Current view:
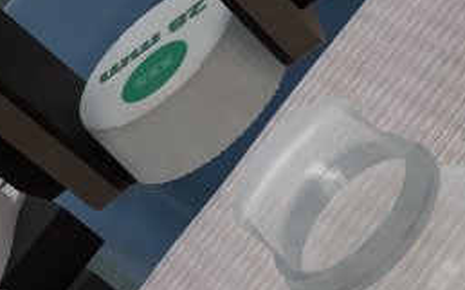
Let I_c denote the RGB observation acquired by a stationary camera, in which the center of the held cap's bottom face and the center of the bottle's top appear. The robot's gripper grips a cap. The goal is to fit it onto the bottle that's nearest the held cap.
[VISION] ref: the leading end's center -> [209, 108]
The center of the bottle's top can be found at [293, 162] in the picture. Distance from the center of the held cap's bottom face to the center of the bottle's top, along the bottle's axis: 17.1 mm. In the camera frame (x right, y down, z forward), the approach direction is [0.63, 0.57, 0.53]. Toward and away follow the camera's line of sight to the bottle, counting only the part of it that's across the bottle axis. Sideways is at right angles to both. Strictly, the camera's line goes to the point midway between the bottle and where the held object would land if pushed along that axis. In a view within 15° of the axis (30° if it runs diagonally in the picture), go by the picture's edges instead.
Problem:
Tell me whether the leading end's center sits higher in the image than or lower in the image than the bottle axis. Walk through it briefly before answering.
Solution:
Leading end at [209, 108], bottle at [293, 162]
Gap along the axis ≈ 17.1 mm
Pushed straight on, it lands at [283, 175]
Its miss has a component of 15.8 px down in the image
Scale that way ≈ 6.37 px/mm
Offset = 15.8 / 6.37 = 2.5 mm
So: Lower
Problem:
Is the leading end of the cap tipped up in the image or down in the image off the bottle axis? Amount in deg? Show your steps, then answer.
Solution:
Leading end at [209, 108]
10 mm back along its center line: [166, 63]
If it were straight, that would be at [163, 66]
The difference has a component of 5.0 px up in the image
At about 6.72 px/mm, that's 5.0 / 6.72 = 0.7 mm
Its back end leans asin(0.7 / 10) = 4° that way, so its leading end points down in the image
So: Down, 4 deg
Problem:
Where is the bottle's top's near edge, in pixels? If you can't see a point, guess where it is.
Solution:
[324, 189]
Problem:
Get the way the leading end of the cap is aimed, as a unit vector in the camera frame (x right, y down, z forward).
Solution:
[0.59, 0.63, 0.51]
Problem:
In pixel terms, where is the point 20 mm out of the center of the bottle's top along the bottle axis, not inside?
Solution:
[206, 83]
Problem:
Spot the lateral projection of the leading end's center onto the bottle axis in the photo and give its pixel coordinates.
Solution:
[219, 95]
